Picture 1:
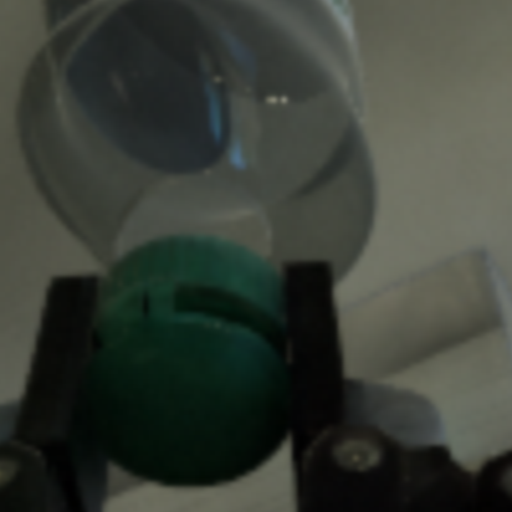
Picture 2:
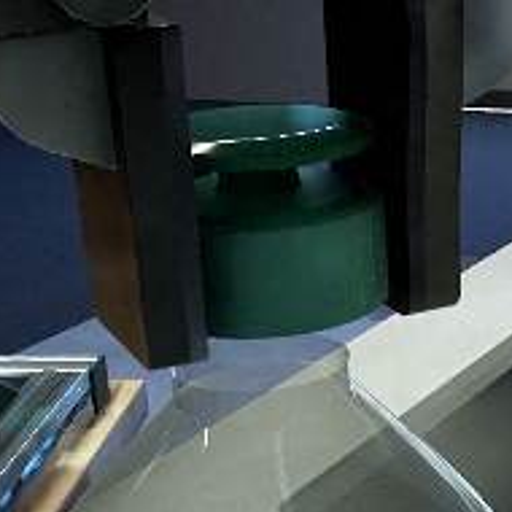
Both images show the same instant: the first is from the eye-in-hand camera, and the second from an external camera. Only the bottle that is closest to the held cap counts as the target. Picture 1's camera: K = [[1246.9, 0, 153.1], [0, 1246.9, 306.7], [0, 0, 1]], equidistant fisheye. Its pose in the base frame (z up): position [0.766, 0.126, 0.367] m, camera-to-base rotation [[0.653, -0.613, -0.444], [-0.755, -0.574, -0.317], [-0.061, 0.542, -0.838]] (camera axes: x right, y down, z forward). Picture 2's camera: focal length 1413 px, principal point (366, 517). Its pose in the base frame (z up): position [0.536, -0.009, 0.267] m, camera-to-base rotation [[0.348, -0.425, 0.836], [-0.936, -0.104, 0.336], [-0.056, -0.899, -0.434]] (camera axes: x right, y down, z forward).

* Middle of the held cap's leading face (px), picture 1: (193, 321)
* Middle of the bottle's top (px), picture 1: (194, 241)
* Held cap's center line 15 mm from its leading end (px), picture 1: (189, 384)
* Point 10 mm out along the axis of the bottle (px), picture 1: (192, 275)
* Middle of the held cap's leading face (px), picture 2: (268, 299)
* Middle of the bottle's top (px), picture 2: (263, 390)
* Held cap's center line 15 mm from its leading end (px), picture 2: (258, 177)
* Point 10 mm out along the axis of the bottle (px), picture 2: (256, 317)
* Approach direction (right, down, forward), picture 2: [0.06, 0.90, 0.43]
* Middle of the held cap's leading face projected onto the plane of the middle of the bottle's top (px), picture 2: (277, 403)
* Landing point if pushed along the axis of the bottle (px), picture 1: (196, 272)

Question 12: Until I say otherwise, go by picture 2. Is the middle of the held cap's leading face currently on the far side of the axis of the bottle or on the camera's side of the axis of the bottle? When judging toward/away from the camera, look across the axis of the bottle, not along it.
Camera's side

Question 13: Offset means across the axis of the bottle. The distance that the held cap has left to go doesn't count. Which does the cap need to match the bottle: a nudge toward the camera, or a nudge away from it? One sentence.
It needs a nudge away from the camera.

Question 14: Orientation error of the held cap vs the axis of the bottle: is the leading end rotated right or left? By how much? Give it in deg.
0°

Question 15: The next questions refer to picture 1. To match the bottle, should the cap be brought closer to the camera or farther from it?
Closer

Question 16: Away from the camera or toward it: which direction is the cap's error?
Away from the camera.

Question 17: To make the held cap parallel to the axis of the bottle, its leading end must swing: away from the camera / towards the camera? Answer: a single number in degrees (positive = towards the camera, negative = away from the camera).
-1
